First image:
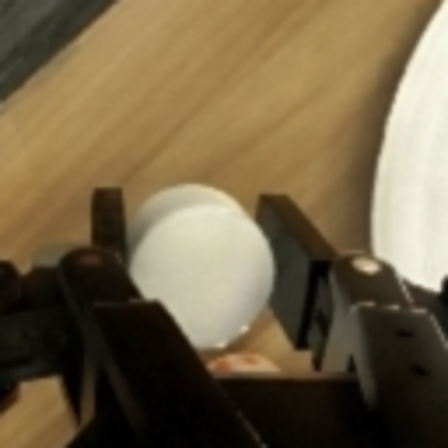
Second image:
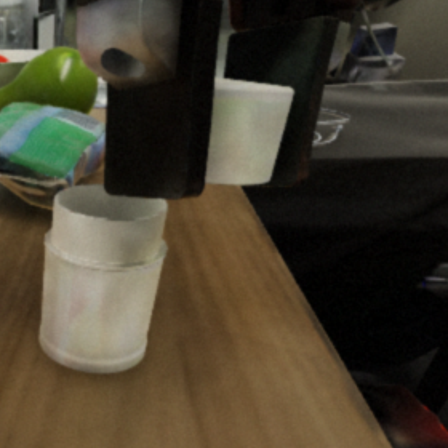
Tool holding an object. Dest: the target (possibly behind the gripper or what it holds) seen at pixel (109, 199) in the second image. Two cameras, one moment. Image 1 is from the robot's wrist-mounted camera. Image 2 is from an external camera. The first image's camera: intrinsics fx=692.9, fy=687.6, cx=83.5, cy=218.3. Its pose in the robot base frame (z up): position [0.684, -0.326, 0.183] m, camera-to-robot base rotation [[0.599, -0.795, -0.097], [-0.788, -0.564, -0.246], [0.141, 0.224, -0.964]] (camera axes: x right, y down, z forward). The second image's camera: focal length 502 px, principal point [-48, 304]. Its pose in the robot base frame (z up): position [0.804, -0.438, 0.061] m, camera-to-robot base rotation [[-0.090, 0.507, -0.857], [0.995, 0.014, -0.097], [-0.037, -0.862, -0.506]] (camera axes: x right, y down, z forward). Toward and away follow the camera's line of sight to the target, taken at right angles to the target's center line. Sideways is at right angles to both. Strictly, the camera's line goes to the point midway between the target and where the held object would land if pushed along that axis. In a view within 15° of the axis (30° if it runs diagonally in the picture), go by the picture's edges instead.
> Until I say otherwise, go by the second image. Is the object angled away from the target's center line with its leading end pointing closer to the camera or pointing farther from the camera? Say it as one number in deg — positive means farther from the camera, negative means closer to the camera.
-7.5

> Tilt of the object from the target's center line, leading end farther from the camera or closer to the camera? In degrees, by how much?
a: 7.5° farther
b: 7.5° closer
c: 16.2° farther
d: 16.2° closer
b

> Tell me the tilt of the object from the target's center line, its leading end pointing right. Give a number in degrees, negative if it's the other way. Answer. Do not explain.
-1.7

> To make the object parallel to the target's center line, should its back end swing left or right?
Left

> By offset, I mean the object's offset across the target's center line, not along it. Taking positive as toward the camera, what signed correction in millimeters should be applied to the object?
-3.2 mm

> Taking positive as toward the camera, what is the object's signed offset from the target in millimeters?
+3.2 mm
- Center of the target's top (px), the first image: [207, 299]
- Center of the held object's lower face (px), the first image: [187, 249]
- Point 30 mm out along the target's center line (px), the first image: [248, 344]
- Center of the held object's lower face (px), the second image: [192, 172]
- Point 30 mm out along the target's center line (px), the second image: [124, 79]
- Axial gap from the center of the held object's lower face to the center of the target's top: 9.7 mm
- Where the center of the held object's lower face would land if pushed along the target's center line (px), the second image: [185, 210]
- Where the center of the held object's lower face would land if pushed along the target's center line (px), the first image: [177, 239]

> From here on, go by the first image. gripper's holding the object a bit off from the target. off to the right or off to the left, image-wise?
to the left

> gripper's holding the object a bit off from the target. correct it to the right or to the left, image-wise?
to the right
